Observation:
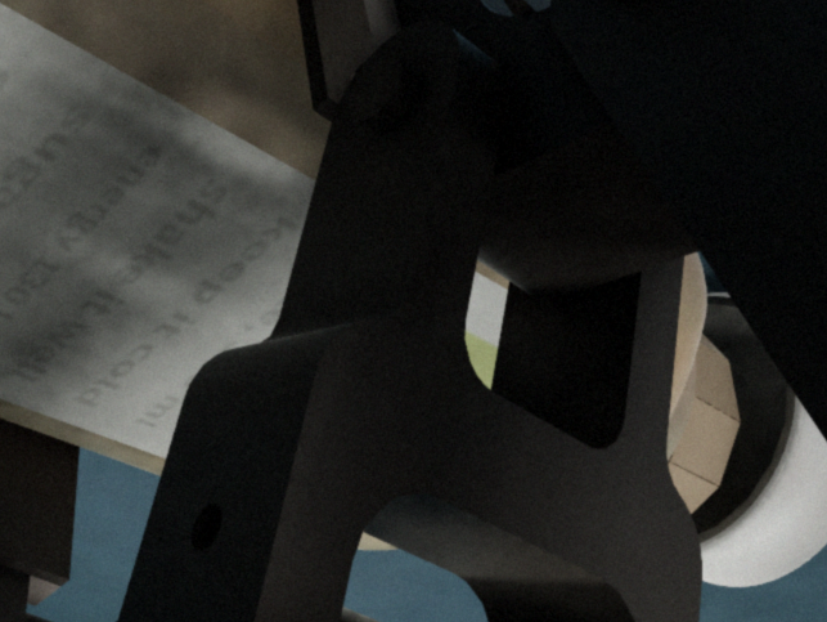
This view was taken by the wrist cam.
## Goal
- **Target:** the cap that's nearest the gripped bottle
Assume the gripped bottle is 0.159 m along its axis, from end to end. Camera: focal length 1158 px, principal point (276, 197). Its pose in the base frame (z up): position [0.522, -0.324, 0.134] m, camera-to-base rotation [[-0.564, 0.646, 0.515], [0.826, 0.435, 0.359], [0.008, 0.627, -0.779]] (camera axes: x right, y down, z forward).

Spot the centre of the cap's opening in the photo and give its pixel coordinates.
(679, 419)

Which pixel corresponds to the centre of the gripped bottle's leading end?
(628, 424)

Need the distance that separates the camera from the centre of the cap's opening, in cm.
18.5 cm

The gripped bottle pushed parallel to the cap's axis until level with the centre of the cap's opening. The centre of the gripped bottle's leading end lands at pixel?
(653, 437)

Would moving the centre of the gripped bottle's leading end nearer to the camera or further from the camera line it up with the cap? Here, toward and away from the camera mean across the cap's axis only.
nearer

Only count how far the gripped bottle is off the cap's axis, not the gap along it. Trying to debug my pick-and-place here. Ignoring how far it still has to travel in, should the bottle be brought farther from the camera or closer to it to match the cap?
Closer

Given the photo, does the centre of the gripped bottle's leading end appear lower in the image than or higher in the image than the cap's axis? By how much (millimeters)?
lower, 4 mm

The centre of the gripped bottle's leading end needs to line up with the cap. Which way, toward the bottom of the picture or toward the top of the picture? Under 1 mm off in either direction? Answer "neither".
up

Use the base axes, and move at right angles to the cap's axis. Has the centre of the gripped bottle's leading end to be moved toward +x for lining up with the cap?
no

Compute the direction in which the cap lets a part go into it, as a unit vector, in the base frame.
[0.00, 1.00, 0.00]

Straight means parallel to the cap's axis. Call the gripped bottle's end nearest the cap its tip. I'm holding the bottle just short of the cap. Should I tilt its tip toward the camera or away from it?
Toward the camera.

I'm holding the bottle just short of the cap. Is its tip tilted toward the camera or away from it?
Away from the camera.

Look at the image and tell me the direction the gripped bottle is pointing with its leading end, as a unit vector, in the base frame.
[0.12, 0.98, -0.15]

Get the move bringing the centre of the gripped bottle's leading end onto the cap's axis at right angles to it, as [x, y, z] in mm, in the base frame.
[-5.2, 0.0, 0.0]
